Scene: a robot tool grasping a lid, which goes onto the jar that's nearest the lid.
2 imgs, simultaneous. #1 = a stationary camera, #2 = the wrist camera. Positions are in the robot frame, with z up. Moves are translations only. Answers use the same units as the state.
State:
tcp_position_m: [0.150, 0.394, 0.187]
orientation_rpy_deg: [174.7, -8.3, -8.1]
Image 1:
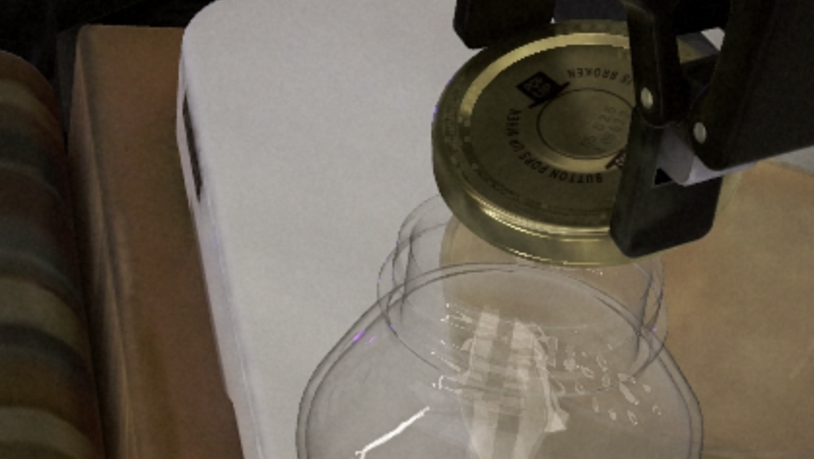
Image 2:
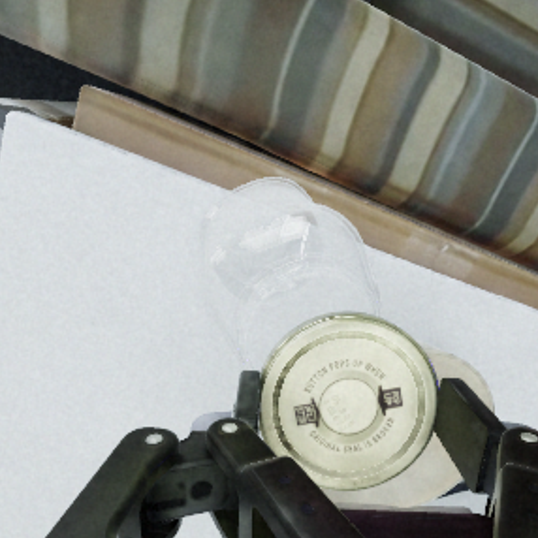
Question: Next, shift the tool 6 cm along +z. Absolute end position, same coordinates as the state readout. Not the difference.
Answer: [0.150, 0.394, 0.247]
